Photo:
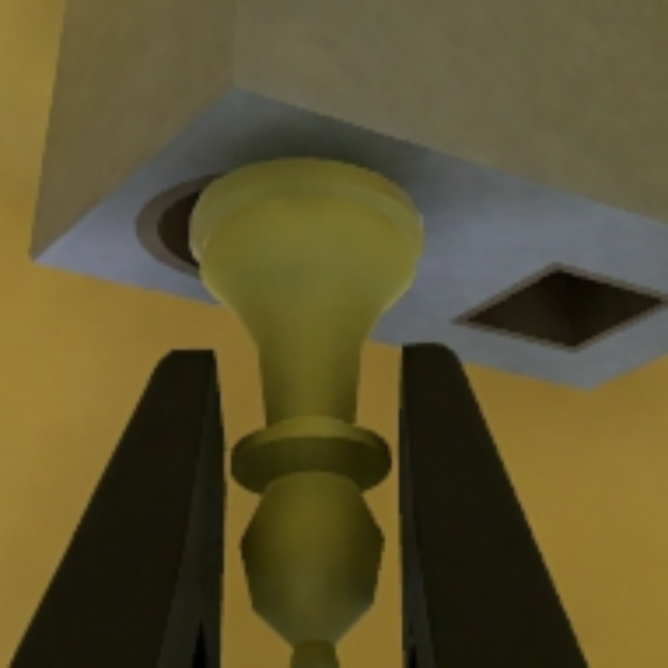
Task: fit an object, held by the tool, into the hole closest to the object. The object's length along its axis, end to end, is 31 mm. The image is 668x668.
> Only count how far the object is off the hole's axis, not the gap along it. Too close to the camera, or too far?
Too close.
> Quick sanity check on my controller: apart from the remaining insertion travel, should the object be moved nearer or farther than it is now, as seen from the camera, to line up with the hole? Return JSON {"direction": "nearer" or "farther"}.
{"direction": "farther"}
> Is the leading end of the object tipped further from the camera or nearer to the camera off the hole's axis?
further
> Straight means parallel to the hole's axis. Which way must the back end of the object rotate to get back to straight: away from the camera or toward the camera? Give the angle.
Away from the camera, 7°
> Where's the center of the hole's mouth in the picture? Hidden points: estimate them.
(279, 234)
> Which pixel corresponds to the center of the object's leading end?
(308, 220)
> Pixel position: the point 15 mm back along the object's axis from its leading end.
(304, 421)
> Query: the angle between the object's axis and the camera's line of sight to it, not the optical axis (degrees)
57
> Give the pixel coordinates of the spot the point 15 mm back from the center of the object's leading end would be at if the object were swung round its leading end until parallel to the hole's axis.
(304, 432)
